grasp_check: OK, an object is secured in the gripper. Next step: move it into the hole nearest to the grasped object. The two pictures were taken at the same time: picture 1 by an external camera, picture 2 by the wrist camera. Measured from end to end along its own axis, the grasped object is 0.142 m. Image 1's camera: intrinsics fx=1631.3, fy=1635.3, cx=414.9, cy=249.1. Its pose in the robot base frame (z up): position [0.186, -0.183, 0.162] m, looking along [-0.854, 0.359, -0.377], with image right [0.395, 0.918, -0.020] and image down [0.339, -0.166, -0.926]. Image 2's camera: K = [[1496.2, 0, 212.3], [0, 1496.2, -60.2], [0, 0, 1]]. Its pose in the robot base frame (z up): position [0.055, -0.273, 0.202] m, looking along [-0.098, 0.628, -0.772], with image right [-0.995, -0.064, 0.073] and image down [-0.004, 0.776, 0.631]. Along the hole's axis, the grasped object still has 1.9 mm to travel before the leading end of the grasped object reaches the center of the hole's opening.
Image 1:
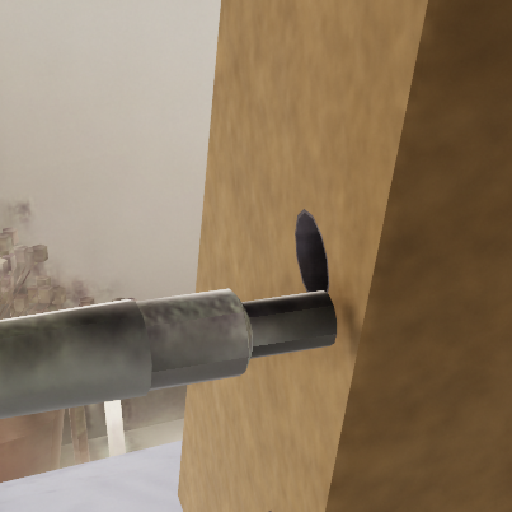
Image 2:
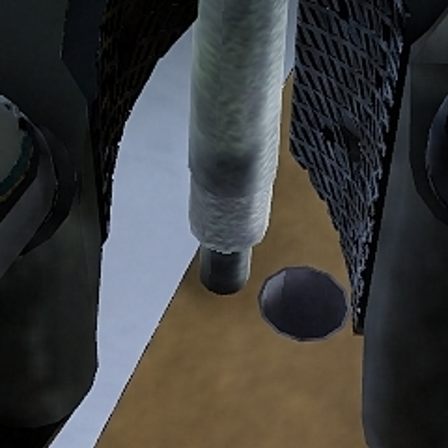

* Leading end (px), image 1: (326, 318)
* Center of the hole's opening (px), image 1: (311, 258)
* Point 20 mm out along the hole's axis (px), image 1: (135, 290)
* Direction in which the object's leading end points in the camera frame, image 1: [0.91, -0.12, 0.40]
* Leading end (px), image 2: (223, 274)
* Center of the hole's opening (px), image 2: (304, 303)
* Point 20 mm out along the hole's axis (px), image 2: (322, 190)
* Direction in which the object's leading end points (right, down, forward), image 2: [-0.04, 0.74, 0.67]
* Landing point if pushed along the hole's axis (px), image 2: (222, 284)
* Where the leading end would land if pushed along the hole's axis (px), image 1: (343, 315)
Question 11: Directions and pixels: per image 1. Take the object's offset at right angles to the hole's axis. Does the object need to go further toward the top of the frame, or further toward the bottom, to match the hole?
Further toward the top
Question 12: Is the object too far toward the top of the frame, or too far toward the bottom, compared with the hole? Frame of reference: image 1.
Too far toward the bottom
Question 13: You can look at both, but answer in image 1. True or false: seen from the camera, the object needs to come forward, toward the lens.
False
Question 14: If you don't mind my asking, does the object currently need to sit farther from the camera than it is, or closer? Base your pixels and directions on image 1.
farther
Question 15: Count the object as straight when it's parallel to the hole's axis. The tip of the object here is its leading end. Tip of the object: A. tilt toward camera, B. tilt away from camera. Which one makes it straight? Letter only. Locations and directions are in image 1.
A
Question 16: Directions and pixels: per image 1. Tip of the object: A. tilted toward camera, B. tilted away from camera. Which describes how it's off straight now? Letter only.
B
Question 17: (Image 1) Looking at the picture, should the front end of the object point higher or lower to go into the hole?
higher
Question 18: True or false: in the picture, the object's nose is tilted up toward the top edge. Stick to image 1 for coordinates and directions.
False
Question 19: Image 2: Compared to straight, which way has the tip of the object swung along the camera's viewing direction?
Away from the camera
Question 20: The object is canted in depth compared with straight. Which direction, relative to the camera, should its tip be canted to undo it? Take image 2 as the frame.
Toward the camera
